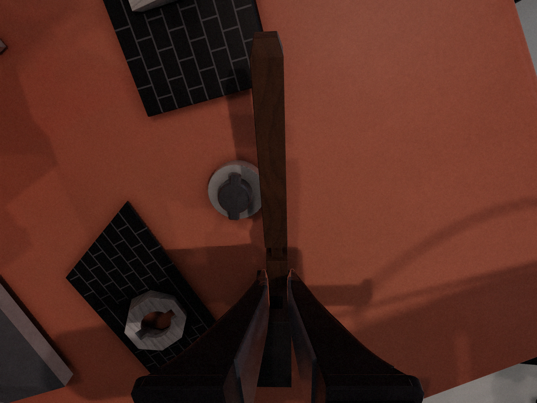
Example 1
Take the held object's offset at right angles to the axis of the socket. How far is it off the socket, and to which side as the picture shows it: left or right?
3.1 mm to the right
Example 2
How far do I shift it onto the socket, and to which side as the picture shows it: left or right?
3.1 mm to the left
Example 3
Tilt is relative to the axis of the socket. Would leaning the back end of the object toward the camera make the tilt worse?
Yes
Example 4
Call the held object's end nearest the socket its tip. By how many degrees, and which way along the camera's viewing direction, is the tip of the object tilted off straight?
18° away from the camera
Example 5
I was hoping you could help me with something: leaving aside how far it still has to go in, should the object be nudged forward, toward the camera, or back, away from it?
back
